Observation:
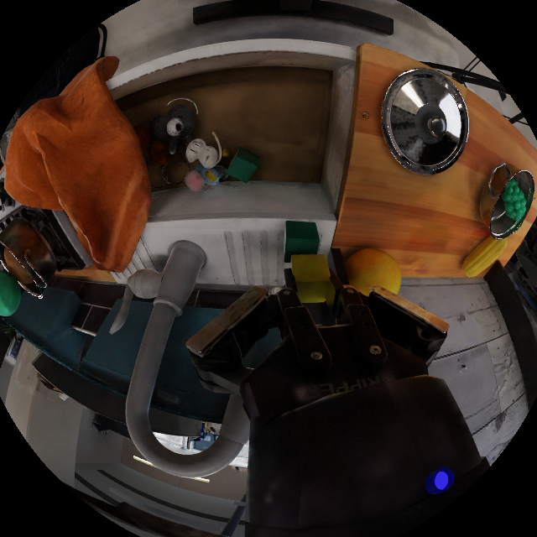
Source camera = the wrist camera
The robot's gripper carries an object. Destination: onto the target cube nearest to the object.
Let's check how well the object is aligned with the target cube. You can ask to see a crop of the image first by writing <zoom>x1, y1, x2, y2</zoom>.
<zoom>260, 210, 360, 310</zoom>
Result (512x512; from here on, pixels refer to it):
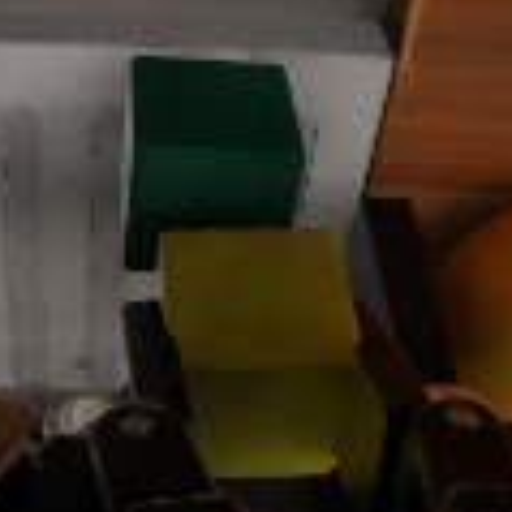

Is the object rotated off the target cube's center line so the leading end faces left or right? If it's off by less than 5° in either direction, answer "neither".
neither

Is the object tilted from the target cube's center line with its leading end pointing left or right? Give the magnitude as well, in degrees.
Left, 2°

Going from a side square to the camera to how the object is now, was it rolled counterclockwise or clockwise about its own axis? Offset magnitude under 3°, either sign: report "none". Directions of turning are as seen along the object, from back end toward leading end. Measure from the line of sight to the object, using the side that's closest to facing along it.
Clockwise

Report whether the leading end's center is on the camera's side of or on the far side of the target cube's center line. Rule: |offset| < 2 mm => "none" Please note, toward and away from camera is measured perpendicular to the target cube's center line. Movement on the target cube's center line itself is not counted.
Far side

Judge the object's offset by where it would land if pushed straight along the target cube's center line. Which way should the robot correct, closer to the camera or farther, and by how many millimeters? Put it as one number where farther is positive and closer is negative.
-6 mm

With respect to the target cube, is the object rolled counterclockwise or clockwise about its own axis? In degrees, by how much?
Counterclockwise, 3°

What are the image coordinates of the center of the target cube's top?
[212, 220]

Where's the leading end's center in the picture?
[239, 288]

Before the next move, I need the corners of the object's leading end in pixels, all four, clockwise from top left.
[159, 225], [336, 224], [308, 343], [151, 345]

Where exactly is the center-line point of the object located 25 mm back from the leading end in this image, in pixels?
[256, 406]

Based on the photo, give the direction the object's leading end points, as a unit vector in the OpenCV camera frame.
[0.01, -0.74, 0.67]

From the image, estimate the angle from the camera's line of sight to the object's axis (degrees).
48°

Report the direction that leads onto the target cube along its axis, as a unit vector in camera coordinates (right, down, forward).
[0.04, -0.74, 0.67]

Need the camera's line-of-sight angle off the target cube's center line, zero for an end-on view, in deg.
43°

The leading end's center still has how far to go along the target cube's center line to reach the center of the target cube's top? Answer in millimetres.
11 mm

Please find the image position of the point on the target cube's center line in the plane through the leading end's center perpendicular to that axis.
[217, 264]

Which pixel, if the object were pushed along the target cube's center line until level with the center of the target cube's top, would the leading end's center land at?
[234, 244]
